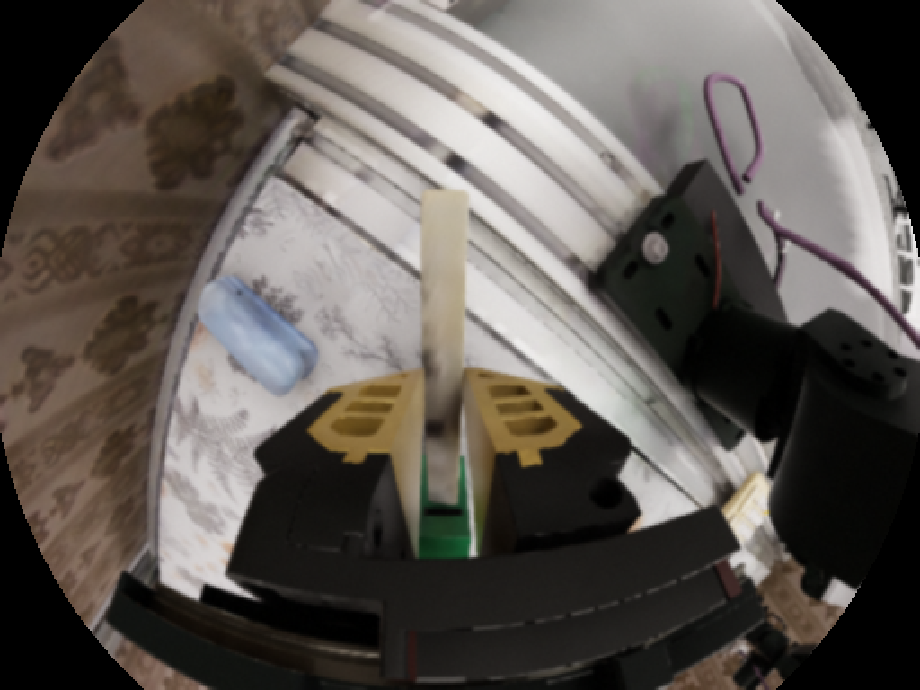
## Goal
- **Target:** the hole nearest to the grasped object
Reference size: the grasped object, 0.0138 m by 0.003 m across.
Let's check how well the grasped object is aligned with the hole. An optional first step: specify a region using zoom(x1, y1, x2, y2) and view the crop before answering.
zoom(380, 390, 560, 570)
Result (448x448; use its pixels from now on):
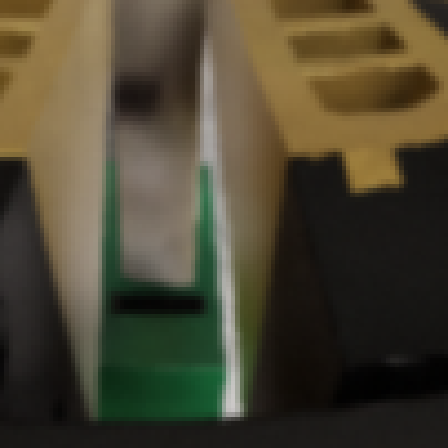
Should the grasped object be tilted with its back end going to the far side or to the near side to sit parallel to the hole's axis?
Far side
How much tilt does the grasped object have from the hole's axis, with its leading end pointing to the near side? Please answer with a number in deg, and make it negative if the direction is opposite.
-8
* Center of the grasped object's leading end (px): (158, 278)
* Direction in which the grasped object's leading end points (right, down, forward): [-0.03, 0.91, 0.42]
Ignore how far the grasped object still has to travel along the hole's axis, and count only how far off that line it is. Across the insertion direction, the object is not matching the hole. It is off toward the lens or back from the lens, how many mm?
Back from the lens, 4 mm.
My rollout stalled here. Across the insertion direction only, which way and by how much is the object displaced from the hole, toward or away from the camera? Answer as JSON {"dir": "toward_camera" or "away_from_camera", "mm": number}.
{"dir": "away_from_camera", "mm": 4}
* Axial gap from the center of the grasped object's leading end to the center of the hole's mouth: 3 mm
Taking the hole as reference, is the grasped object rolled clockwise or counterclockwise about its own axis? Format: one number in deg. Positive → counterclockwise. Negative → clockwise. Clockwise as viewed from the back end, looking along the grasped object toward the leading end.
-9
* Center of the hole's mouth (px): (157, 304)
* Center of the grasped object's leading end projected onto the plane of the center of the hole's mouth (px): (158, 288)
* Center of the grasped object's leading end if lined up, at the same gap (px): (158, 294)
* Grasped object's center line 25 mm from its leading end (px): (157, 190)
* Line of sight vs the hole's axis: 44°
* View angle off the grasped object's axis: 37°
